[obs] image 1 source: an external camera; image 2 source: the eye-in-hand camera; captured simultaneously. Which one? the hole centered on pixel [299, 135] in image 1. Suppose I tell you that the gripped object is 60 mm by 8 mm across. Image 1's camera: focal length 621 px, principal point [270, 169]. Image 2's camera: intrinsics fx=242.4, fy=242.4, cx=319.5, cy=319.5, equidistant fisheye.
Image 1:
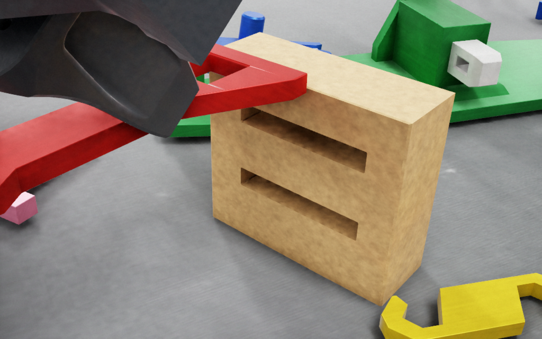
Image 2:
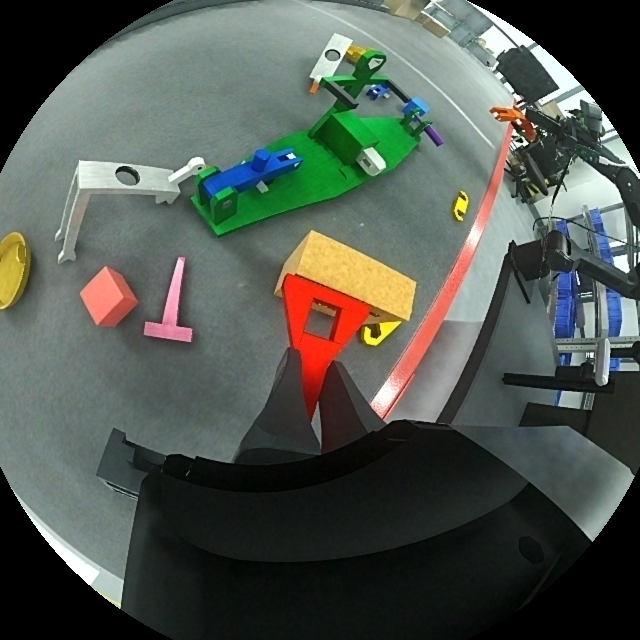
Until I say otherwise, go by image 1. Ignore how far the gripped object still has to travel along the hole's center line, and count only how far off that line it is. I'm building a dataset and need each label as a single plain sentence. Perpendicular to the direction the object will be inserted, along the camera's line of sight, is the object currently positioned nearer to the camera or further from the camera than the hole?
It is positioned further from the camera.
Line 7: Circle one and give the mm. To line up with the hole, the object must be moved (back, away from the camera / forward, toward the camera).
Forward, toward the camera, 5 mm
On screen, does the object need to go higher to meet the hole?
No
